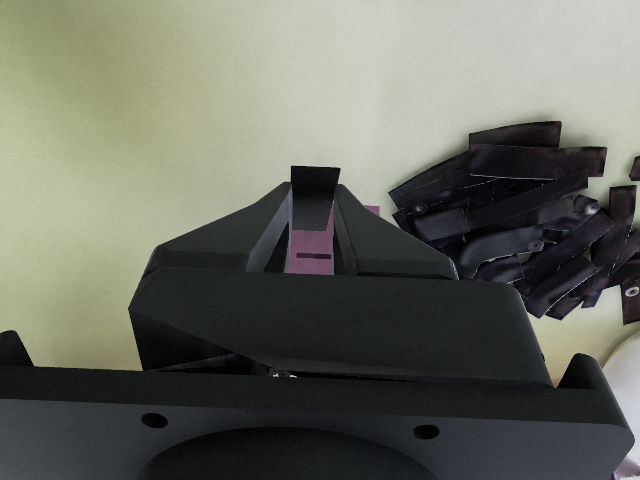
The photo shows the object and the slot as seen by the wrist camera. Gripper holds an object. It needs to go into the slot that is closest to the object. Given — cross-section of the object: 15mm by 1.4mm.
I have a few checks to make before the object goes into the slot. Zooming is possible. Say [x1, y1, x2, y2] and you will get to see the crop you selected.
[200, 120, 370, 290]
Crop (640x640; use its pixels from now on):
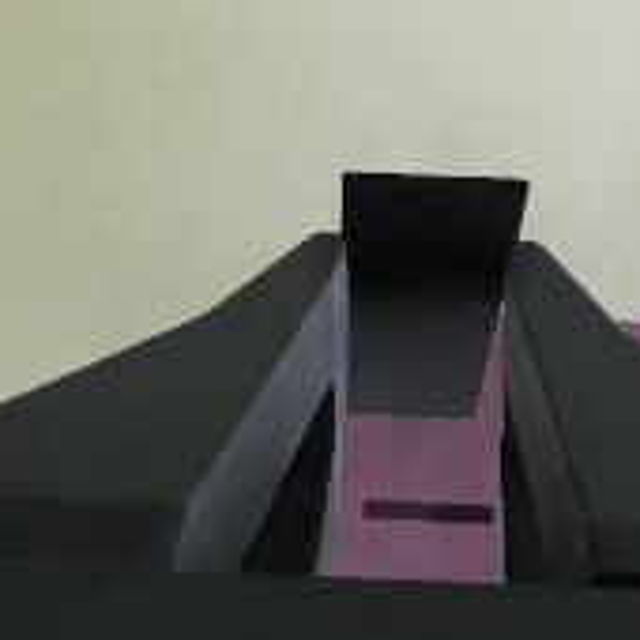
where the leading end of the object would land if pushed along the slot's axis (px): [397, 522]
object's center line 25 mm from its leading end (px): [417, 329]
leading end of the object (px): [407, 412]

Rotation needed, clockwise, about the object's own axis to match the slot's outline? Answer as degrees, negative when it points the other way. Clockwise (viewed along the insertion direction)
1

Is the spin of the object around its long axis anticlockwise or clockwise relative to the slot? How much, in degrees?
anticlockwise, 1°
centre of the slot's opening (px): [428, 512]

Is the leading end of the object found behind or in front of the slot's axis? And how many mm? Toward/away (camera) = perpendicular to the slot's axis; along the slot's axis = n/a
in front, 1.8 mm

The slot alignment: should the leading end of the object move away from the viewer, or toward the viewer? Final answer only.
away
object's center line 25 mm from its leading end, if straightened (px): [417, 296]

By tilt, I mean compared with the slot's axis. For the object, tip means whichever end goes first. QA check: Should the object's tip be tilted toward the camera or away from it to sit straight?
The tip should be tilted 8° toward the camera.
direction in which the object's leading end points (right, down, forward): [-0.06, 0.30, 0.95]
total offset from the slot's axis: 4.0 mm
